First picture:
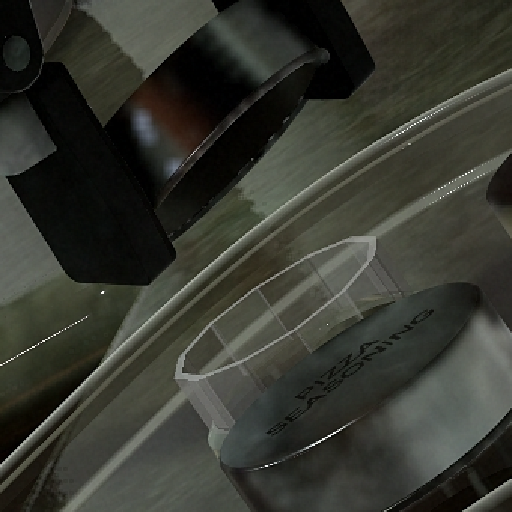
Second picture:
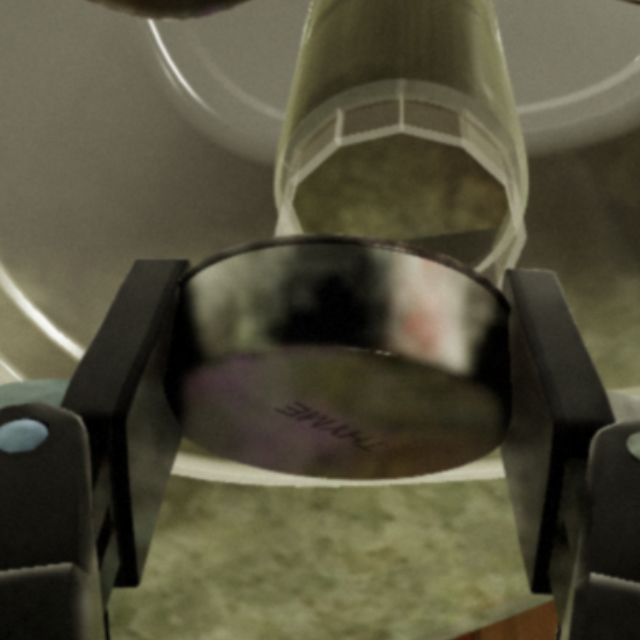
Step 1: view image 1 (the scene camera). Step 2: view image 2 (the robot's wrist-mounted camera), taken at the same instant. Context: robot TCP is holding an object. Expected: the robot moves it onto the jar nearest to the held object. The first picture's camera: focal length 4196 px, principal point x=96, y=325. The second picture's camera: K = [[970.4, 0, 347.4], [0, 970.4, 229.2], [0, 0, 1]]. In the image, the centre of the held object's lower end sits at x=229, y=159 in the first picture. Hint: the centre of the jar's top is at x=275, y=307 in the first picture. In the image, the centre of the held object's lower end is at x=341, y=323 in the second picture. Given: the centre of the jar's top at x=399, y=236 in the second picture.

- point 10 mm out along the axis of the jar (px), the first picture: x=239, y=255
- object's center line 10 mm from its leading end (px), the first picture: x=182, y=115
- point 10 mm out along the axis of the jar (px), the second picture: x=399, y=275
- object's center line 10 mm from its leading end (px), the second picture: x=336, y=394
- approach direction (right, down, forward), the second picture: [0.05, -0.55, 0.84]
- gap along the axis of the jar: 22.5 mm
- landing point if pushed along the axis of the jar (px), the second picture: x=349, y=229
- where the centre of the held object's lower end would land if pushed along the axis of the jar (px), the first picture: x=310, y=277
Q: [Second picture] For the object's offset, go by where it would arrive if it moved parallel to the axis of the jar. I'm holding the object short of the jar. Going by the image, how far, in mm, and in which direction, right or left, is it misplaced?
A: 7.6 mm, left
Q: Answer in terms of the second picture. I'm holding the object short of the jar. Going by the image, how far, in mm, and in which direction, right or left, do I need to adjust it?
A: 7.6 mm, right
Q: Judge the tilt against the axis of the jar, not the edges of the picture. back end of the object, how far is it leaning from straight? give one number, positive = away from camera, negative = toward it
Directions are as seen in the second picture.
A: +24°
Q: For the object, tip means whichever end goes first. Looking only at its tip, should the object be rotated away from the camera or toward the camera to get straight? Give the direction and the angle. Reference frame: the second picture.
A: Away from the camera, 24°
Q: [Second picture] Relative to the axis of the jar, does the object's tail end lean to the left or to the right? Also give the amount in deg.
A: 0°
